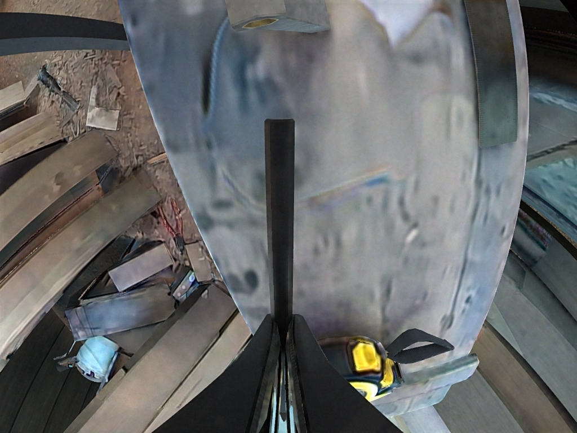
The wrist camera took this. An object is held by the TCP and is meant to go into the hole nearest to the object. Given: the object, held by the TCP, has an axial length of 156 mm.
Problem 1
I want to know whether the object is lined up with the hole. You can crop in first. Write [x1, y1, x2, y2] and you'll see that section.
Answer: [140, 0, 430, 290]
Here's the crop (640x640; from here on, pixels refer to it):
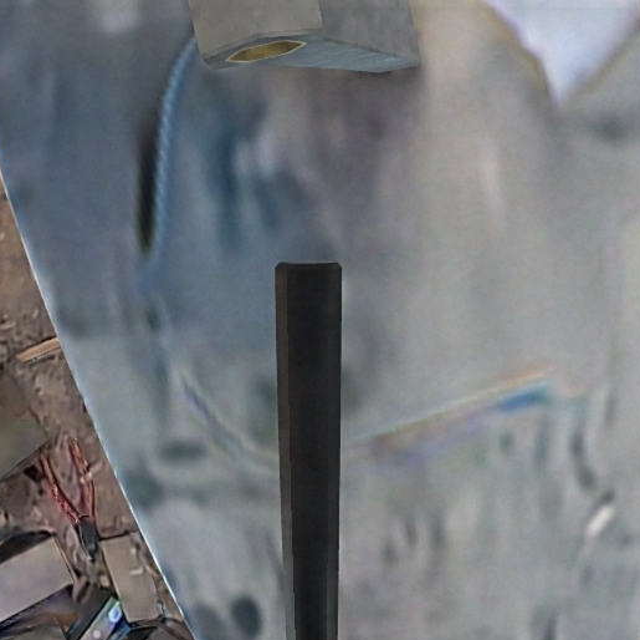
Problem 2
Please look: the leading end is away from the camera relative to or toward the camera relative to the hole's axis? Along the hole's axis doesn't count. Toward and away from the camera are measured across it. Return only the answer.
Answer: Toward
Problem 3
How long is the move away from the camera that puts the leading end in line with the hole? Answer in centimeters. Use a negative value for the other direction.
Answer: 0.50
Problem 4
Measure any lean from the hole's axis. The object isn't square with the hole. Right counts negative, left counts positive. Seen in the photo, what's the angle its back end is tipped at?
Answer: 11°
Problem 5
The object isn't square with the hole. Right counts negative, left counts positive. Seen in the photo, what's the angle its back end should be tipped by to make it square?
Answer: -11°
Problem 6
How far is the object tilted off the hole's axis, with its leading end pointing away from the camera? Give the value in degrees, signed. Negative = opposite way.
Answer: 5
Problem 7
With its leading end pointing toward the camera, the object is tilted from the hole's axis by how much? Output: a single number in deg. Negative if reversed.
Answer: -5
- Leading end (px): (308, 261)
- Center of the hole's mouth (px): (265, 51)
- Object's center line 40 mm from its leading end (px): (311, 574)
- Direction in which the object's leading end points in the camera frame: [0.00, -0.91, -0.41]
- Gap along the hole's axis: 2.51 cm
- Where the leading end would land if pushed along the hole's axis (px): (261, 43)
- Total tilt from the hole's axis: 12°
